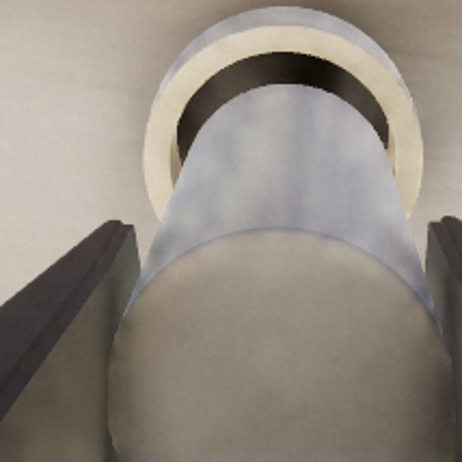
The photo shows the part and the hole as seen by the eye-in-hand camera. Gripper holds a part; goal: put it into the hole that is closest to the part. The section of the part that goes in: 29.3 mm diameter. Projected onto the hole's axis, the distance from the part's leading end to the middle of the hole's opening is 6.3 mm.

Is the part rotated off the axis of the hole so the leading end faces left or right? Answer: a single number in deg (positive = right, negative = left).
+1

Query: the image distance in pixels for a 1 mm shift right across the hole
6.9

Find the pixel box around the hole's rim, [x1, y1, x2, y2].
[170, 51, 396, 267]

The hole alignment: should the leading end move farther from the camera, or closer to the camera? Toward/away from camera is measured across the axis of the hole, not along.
closer

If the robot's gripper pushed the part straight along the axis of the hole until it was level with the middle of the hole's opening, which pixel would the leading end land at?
(287, 172)

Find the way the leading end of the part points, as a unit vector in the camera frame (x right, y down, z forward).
[0.09, -0.11, 0.99]

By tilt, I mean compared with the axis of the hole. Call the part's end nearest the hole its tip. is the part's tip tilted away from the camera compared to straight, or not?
yes

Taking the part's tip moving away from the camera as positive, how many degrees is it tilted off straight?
5°

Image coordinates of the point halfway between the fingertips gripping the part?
(269, 249)

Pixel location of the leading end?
(287, 185)

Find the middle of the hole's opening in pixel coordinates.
(282, 161)

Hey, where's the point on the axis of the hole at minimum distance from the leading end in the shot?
(282, 174)

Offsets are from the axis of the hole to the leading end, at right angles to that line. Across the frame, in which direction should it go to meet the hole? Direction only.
left

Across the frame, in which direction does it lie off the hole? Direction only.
right

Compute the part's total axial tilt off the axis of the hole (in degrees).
5°
